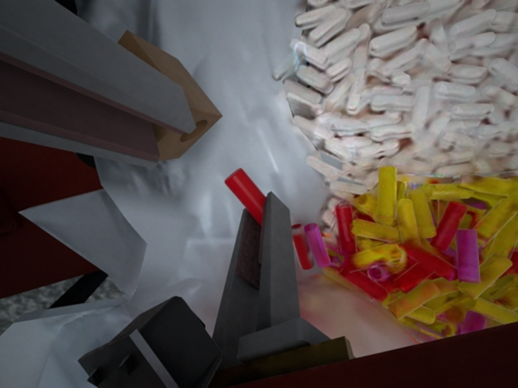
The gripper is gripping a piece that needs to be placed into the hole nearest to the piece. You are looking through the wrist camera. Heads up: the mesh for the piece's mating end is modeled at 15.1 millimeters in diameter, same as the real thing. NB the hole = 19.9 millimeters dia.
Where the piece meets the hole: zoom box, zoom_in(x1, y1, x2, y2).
zoom_in(170, 90, 320, 240)
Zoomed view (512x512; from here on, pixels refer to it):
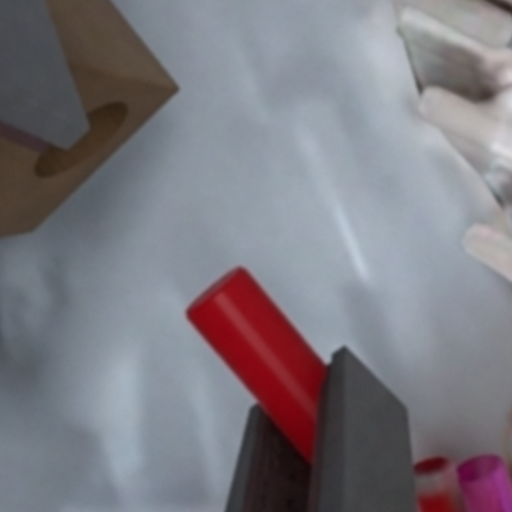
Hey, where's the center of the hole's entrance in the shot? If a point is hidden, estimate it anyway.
[81, 140]
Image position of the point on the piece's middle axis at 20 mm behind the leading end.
[278, 366]
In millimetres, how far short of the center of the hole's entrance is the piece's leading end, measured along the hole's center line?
33.2 mm
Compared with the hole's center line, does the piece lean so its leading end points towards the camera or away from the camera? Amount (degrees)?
11 deg towards
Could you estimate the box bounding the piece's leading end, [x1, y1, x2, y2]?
[182, 263, 242, 314]
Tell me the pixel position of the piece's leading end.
[212, 288]
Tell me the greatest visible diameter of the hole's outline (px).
115
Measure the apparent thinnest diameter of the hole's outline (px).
37
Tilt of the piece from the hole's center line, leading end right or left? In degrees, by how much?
1 deg left
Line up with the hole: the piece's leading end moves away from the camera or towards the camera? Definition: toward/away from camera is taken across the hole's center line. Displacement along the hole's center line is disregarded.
Towards
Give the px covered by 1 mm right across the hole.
5.7
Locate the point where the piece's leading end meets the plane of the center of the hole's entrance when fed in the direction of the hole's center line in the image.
[101, 150]
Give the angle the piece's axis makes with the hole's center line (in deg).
11
